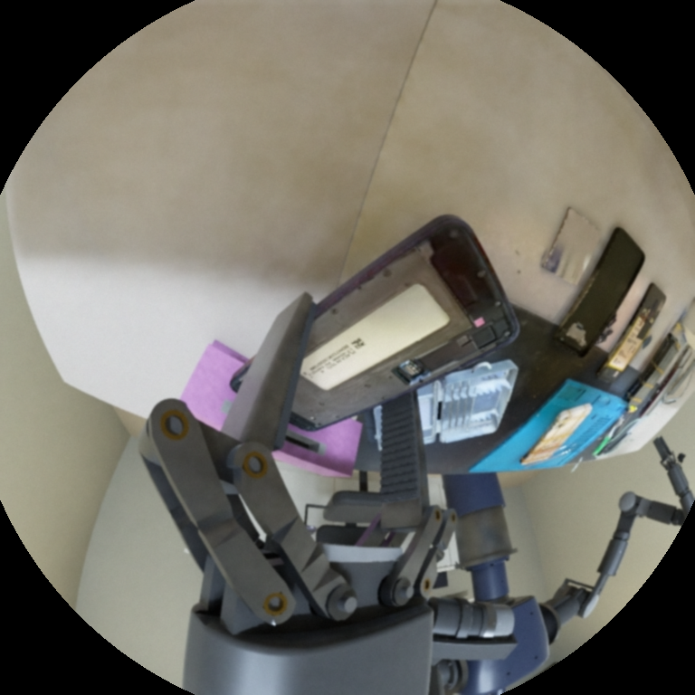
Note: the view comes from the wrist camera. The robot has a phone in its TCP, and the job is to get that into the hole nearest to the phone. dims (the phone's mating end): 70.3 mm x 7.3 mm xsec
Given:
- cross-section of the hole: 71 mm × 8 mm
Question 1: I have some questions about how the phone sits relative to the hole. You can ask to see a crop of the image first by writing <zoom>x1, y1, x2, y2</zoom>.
<zoom>70, 150, 490, 570</zoom>
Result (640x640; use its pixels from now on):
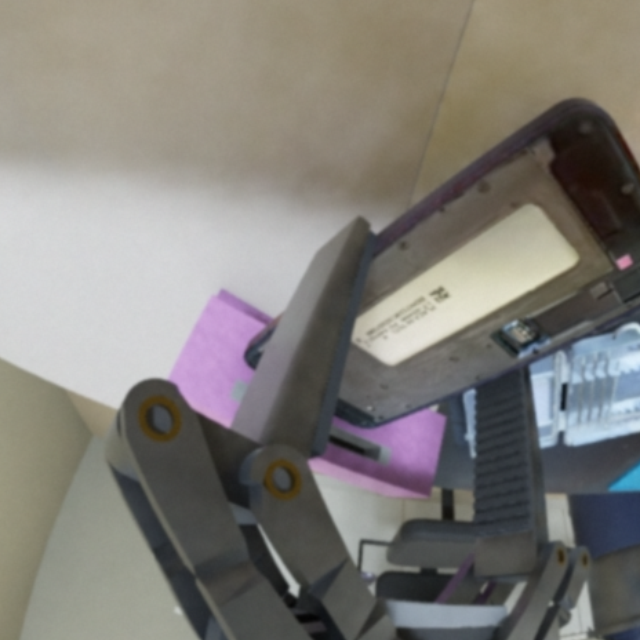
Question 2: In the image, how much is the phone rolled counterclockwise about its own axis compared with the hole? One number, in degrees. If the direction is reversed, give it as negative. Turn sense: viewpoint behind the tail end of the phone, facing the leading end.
0
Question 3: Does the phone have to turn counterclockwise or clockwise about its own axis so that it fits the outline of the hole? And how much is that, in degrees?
0°
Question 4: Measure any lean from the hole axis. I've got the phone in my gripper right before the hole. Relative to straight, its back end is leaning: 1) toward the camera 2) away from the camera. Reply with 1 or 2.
2
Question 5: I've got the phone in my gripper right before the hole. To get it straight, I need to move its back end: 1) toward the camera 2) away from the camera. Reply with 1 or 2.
1
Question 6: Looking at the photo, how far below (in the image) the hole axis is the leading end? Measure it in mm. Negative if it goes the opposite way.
-15
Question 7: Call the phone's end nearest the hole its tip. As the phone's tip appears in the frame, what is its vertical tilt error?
Tip tilted down
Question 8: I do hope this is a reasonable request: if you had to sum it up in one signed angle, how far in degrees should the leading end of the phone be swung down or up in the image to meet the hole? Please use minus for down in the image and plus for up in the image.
+3°
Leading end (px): (306, 394)
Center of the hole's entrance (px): (316, 427)
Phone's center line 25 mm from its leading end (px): (340, 375)
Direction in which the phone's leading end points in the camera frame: [-0.74, 0.45, 0.51]
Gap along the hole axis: 8 mm
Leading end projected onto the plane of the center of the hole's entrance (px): (300, 396)
